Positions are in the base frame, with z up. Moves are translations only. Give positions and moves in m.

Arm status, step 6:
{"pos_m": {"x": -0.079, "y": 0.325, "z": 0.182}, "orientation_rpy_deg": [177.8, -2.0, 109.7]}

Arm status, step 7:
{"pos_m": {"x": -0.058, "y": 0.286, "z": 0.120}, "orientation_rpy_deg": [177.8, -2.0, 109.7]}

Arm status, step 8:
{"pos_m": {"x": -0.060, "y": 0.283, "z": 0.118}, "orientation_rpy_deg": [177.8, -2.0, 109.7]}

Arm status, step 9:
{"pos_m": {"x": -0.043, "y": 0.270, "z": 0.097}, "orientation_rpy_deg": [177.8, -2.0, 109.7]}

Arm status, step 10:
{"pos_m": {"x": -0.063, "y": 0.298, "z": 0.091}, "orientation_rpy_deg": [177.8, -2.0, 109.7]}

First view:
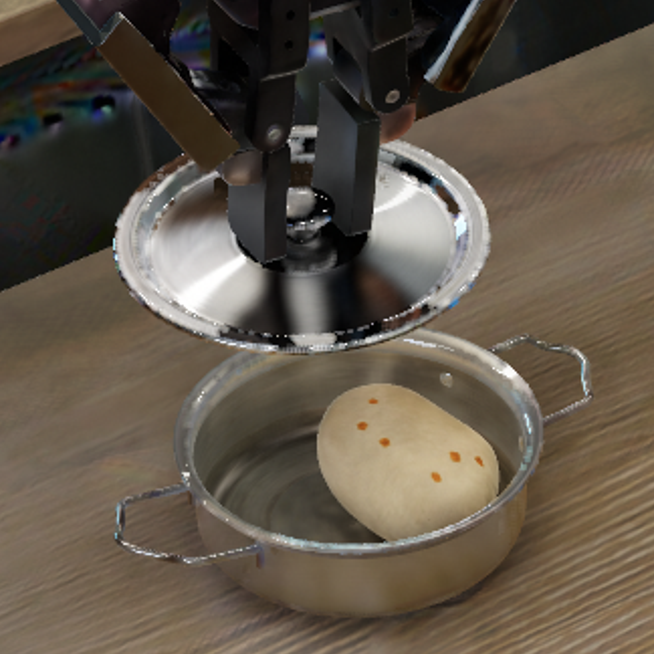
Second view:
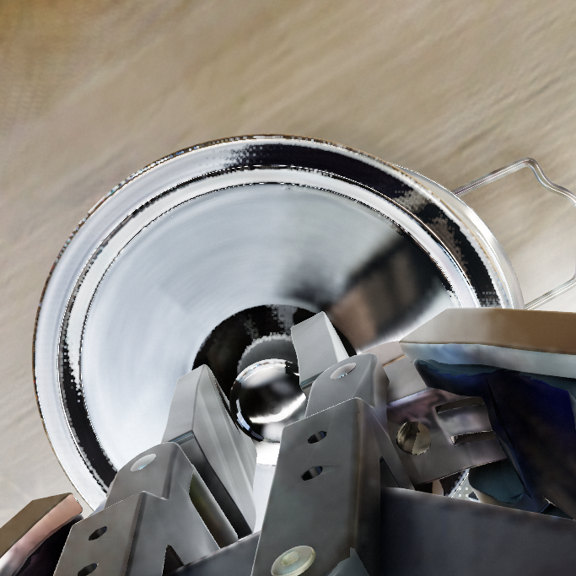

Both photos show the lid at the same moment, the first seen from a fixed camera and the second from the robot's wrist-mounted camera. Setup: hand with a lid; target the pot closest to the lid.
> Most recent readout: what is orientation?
[177.8, -2.0, 109.7]

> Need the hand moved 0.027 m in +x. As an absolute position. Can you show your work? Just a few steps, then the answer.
Now at {"x": -0.063, "y": 0.298, "z": 0.091}
Move by {"x": 0.027, "y": 0.000, "z": 0.000}
x: -0.063 + 0.027 = -0.036
y: 0.298 + 0.000 = 0.298
z: 0.091 + 0.000 = 0.091
Final answer: {"x": -0.036, "y": 0.298, "z": 0.091}
